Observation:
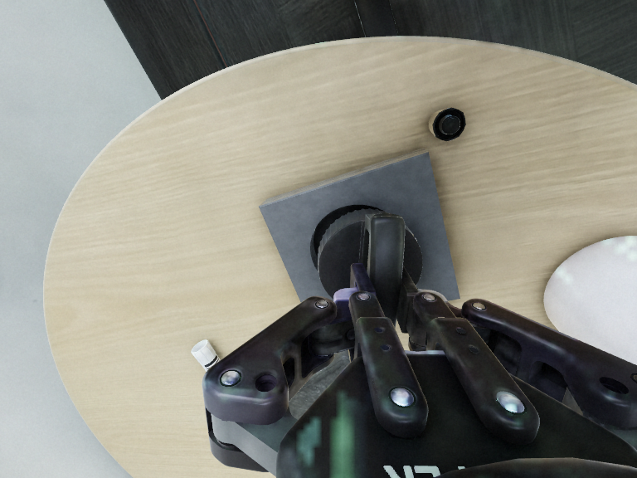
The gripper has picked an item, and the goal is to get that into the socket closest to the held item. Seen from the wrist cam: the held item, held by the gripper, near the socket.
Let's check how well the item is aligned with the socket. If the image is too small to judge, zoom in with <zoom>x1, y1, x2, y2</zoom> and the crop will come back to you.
<zoom>280, 140, 470, 330</zoom>
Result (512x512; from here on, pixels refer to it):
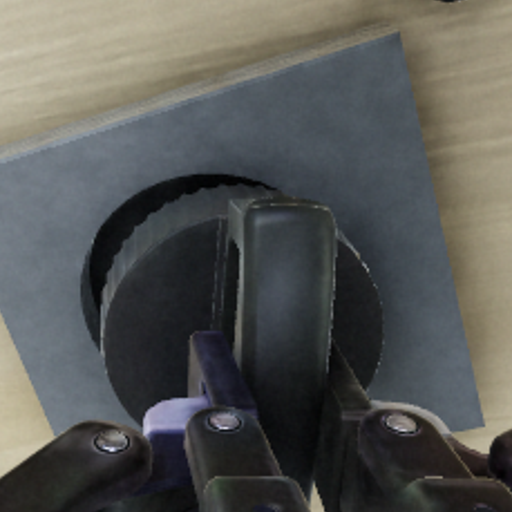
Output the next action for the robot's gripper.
Tilt the item's tail end 9° to the left and 2° further from the camera, pivoting on its leading end. Shift the item 5 mm to the left and 2 mm further from the camera. Then guide it straight in.
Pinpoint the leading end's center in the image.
(230, 307)
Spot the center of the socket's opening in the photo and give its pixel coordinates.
(210, 300)
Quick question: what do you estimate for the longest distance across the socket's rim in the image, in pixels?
267 px
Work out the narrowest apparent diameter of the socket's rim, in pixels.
237 px
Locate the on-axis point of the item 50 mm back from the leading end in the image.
(263, 410)
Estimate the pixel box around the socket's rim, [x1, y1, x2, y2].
[81, 174, 347, 412]
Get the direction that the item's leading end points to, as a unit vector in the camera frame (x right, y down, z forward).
[0.01, -0.38, 0.93]
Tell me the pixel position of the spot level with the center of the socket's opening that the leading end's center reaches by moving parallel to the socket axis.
(230, 297)
